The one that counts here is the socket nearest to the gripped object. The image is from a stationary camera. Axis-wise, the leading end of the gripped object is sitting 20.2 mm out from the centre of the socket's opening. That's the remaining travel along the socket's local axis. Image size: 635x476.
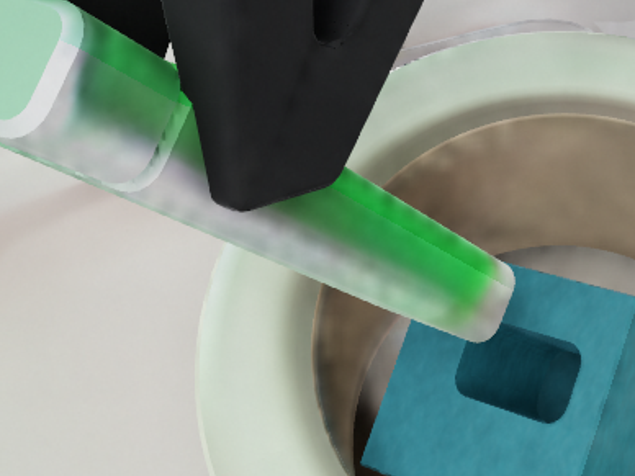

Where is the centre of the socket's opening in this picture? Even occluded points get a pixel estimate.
[516, 369]
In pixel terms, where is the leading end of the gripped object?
[444, 286]
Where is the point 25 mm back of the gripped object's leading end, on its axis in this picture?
[356, 242]
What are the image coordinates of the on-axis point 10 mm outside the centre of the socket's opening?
[476, 354]
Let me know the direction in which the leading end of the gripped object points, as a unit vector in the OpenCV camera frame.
[0.29, 0.28, 0.92]
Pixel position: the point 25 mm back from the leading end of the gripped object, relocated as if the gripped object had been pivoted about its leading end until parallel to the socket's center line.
[316, 232]
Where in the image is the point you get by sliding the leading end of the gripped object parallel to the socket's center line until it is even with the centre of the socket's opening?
[527, 322]
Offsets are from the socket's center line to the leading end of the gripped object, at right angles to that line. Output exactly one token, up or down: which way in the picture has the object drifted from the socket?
up
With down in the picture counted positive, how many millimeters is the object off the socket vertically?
-7 mm
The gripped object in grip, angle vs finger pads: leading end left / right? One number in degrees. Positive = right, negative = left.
-1
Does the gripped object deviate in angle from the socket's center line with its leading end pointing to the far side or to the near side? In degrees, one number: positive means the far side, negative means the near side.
14
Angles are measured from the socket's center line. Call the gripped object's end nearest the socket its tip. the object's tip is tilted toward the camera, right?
no
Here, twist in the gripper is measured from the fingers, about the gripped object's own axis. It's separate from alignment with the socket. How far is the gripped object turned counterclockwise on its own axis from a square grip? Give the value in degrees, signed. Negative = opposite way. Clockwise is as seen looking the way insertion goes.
-2
